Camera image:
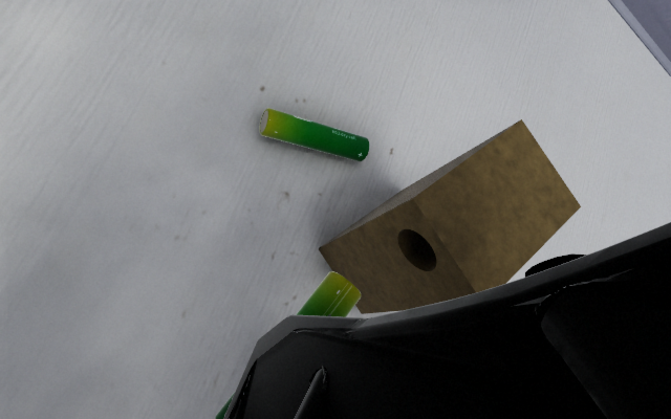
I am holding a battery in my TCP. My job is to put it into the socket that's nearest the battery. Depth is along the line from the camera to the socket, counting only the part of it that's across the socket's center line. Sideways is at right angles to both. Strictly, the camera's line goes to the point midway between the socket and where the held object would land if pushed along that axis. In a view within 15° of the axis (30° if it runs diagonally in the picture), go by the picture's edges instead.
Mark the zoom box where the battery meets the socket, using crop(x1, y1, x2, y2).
crop(300, 190, 470, 360)
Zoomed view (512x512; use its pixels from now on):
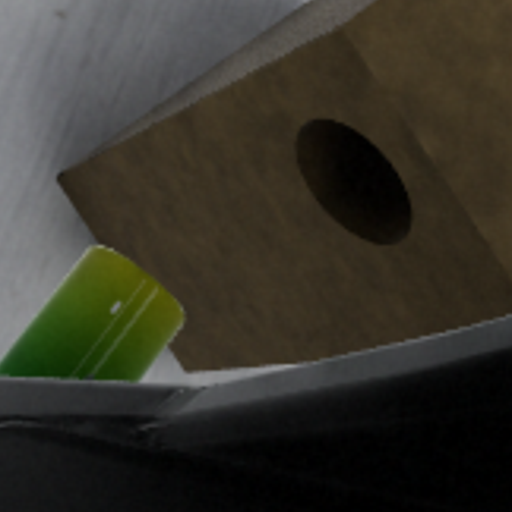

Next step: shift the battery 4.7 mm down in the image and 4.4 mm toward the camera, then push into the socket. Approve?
No. Swing the battery's rear end 13.9 degrees up in the image and 11.8 degrees toward the camera, pivoting on its leading end. Then make that move, and push it straight in.
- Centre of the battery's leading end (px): (140, 279)
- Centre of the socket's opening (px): (351, 182)
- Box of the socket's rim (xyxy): [295, 118, 412, 245]
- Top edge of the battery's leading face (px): (93, 241)
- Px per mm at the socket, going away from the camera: 6.1
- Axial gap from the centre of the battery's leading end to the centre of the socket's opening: 19.9 mm
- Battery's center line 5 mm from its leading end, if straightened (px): (97, 312)
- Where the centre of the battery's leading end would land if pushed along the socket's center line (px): (298, 157)
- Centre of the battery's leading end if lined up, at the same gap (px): (192, 311)
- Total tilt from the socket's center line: 18.2 degrees
